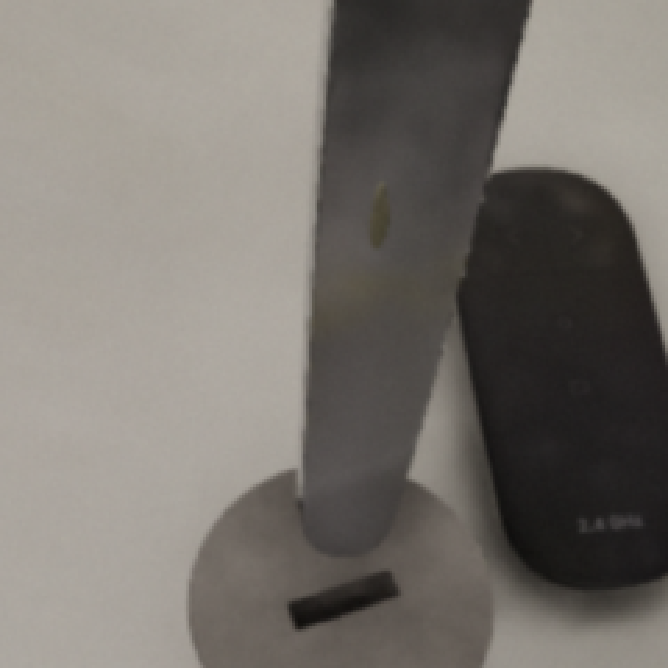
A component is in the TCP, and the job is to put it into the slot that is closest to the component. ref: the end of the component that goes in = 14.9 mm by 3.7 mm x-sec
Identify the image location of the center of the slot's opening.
(343,599)

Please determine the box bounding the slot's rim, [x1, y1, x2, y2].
[286, 568, 400, 631]

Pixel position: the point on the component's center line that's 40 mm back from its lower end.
(406,124)

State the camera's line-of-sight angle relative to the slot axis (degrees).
23°

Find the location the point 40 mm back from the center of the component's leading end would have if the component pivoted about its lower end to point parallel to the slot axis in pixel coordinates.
(341,254)

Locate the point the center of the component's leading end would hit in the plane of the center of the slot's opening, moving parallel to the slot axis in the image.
(340,562)

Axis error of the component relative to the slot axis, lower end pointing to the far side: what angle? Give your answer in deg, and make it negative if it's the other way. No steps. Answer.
-29

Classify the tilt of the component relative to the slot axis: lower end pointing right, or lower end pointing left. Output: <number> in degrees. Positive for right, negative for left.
-7

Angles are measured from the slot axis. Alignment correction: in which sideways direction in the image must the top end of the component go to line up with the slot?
Left

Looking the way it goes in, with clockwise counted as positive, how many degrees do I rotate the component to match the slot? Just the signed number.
-9

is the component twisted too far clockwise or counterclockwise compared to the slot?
clockwise

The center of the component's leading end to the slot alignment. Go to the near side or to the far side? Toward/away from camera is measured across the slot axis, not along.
Near side

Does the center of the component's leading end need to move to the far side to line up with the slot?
No
